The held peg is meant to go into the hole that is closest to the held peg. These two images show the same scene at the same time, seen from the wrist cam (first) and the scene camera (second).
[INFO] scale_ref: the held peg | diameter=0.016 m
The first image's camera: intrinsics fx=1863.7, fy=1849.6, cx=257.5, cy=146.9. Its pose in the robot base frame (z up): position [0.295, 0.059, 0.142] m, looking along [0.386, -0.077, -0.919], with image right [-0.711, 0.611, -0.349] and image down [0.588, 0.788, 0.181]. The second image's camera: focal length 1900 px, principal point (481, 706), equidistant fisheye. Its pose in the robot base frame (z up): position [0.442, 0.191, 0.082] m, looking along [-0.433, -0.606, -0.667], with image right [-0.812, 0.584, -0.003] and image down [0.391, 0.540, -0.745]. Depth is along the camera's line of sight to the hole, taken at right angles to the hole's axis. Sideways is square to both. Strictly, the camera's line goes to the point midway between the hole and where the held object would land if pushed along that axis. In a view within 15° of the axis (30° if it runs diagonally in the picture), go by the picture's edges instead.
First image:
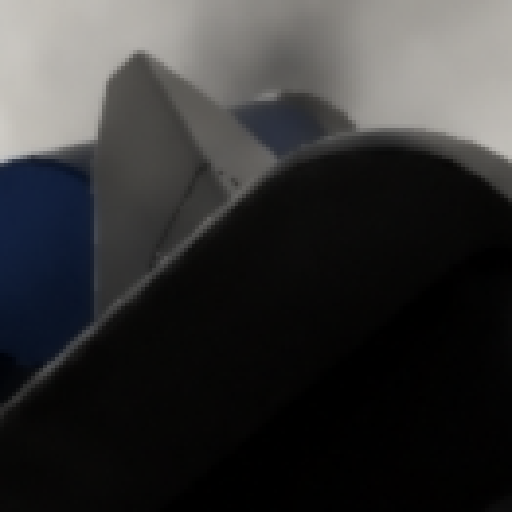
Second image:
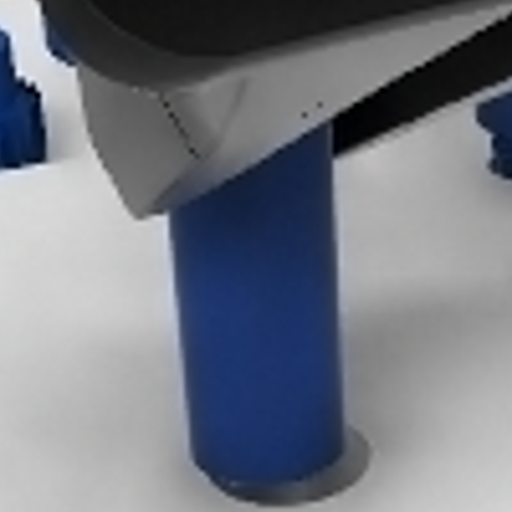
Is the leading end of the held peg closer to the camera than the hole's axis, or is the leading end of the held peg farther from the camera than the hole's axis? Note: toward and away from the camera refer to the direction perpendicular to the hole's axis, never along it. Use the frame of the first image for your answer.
Farther
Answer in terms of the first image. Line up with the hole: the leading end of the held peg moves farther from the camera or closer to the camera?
Closer
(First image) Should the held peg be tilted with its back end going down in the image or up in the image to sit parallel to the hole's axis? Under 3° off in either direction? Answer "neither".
Down
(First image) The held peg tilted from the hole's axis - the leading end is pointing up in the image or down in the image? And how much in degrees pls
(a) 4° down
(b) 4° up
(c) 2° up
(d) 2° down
a
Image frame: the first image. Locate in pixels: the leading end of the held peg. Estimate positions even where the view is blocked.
(270, 180)
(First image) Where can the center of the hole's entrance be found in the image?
(291, 175)
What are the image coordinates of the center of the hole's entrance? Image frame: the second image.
(288, 456)
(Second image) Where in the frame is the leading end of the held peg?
(268, 448)
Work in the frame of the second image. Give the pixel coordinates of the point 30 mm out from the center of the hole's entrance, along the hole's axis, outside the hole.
(268, 192)
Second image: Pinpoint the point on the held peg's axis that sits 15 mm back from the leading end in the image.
(258, 316)
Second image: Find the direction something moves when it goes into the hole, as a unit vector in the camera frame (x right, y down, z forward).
[0.00, 0.75, 0.67]
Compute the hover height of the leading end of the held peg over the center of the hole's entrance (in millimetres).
1.1
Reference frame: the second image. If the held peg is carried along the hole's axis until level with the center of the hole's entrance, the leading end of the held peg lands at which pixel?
(269, 457)
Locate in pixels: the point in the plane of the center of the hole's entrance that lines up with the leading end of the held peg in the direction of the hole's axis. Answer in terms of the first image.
(273, 177)
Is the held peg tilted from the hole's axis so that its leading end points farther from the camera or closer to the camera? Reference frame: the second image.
Closer
